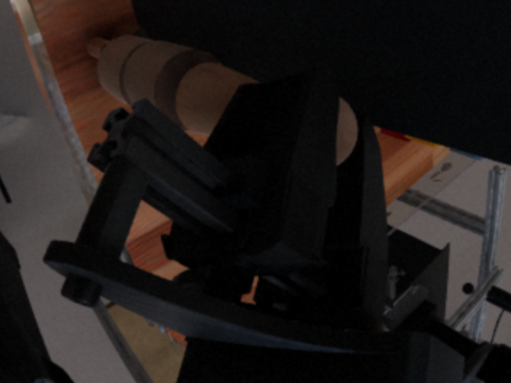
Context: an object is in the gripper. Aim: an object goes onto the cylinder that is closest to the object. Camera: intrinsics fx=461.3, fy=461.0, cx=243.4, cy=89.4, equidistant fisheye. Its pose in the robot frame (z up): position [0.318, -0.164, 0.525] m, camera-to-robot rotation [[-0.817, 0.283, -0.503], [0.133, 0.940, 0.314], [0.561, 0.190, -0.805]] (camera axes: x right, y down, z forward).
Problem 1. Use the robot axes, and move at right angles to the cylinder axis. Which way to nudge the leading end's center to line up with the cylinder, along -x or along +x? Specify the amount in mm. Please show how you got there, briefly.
Move down in the image ≈ -0.5 mm, along [0.59, 0.80, 0.00]
Move farther from the camera ≈ -2.4 mm, along [-0.80, 0.59, 0.00]
x: -0.5 × 0.59 + -2.4 × -0.8 = 1.6 mm
Final answer: 1.6 mm +x
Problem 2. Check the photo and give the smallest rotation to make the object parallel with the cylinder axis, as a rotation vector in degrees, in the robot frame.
[-2, 4, 0]
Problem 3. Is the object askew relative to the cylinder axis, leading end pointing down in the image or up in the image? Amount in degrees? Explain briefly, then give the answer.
Leading end at x=206, y=98
50 mm back along its center line: x=315, y=129
If it were straight, that would be at x=306, y=139
The difference has a component of 12.1 px up in the image
At about 3.99 px/mm, that's 12.1 / 3.99 = 3.0 mm
Its back end leans asin(3.0 / 50) = 3° that way, so its leading end points down in the image
Final answer: 3 deg down
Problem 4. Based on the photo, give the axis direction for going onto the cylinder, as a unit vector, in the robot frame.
[0.00, 0.00, -1.00]
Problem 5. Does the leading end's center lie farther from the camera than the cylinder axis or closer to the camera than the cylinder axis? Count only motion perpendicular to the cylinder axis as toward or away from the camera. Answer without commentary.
farther
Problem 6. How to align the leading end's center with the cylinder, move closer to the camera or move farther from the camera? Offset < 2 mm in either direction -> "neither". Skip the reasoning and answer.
closer
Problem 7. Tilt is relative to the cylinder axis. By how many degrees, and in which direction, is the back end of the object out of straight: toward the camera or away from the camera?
2°, away from the camera
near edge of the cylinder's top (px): x=157, y=76
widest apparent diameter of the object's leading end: 72 px
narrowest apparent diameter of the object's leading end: 59 px
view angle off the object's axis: 34 deg
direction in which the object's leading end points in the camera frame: [-0.61, -0.14, 0.78]
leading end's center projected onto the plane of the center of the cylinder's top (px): x=196, y=94
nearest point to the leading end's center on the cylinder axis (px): x=201, y=94
